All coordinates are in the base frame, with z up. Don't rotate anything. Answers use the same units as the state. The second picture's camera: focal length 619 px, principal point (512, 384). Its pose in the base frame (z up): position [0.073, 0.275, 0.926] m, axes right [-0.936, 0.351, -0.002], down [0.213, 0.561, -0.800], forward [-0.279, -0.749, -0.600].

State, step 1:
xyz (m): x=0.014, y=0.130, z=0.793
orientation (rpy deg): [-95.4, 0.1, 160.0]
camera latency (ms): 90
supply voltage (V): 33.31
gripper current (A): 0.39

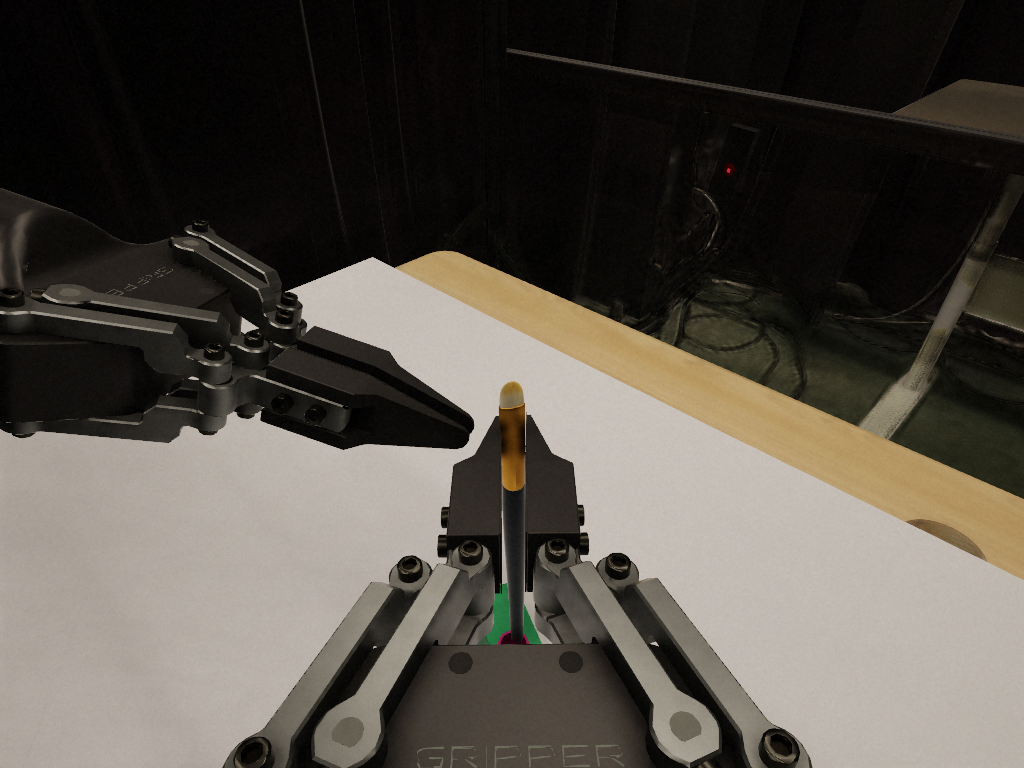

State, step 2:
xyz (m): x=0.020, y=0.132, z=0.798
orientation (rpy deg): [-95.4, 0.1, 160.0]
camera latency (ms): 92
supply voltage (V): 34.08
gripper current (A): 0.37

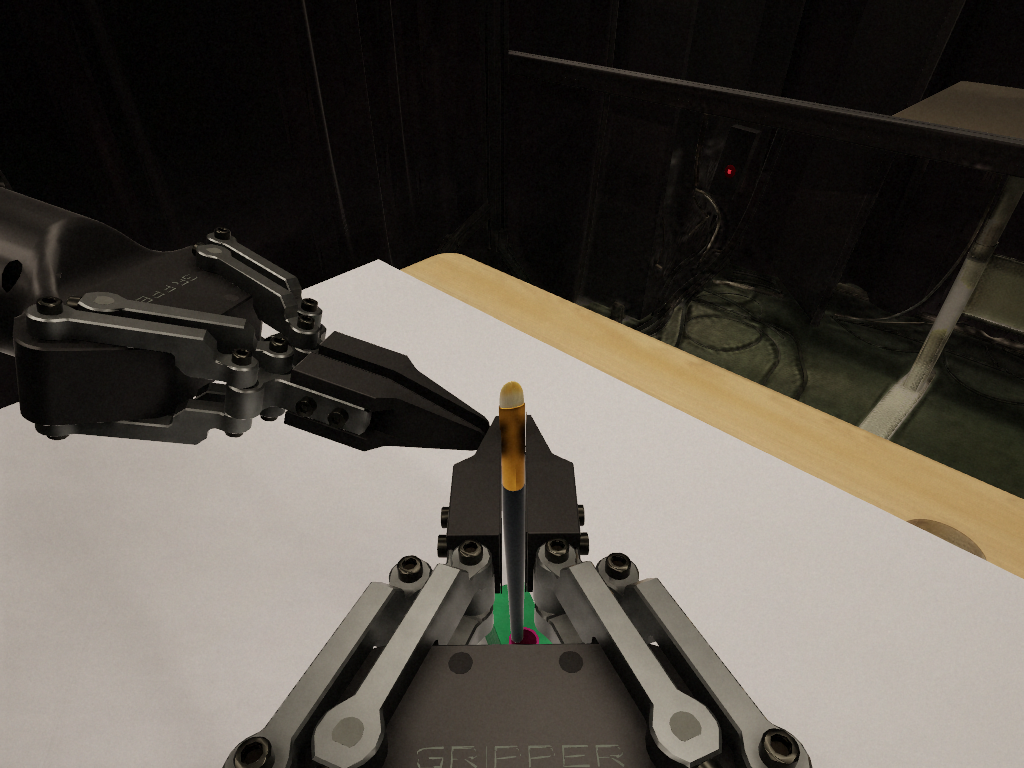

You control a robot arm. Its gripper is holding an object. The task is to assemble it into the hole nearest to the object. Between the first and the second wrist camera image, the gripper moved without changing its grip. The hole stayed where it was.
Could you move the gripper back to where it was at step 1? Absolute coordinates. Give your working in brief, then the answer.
Now at x=0.020, y=0.132, z=0.798
Move by x=-0.006, y=-0.002, z=-0.005
x: 0.020 - 0.006 = 0.014
y: 0.132 - 0.002 = 0.130
z: 0.798 - 0.005 = 0.793
Final answer: x=0.014, y=0.130, z=0.793
